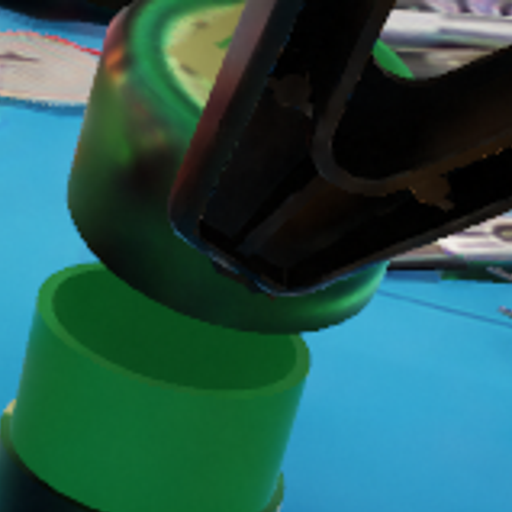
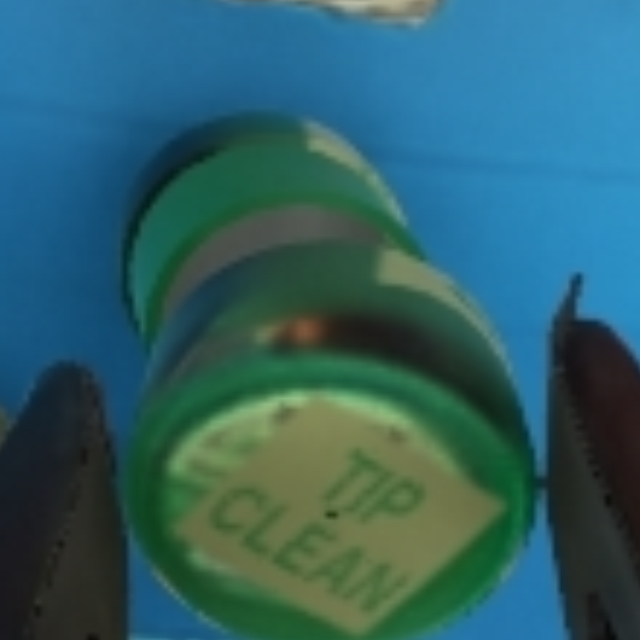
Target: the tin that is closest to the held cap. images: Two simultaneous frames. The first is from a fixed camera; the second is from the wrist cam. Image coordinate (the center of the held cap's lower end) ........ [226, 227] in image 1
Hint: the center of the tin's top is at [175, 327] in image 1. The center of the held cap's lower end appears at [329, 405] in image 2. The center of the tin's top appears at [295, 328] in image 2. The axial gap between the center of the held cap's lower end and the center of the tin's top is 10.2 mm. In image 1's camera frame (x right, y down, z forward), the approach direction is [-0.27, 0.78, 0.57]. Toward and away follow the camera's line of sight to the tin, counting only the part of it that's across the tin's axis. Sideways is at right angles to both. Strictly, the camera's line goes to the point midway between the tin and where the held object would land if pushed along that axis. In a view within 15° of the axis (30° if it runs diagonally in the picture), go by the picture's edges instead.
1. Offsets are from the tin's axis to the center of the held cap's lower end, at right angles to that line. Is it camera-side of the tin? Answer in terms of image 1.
No.
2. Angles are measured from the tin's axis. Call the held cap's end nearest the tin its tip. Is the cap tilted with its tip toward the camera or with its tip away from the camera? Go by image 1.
It's tilted 11° with its tip away from the camera.
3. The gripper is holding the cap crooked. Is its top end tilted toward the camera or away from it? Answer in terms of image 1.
toward
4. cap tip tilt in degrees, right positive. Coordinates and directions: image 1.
-3
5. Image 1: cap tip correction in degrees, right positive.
3
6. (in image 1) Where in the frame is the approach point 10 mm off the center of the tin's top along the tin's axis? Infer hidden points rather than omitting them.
[200, 228]
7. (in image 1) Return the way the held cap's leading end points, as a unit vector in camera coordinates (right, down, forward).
[-0.30, 0.64, 0.71]
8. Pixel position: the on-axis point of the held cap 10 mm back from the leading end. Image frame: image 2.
[330, 465]
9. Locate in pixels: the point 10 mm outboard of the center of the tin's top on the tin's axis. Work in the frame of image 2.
[318, 377]
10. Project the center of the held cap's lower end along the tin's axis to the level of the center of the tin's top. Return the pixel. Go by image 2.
[304, 353]
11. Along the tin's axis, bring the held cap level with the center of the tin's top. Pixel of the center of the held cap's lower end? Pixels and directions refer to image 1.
[201, 327]
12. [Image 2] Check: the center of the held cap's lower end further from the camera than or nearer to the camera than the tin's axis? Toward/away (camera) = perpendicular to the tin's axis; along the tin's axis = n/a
Further
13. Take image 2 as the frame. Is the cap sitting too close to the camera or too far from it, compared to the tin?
Too far
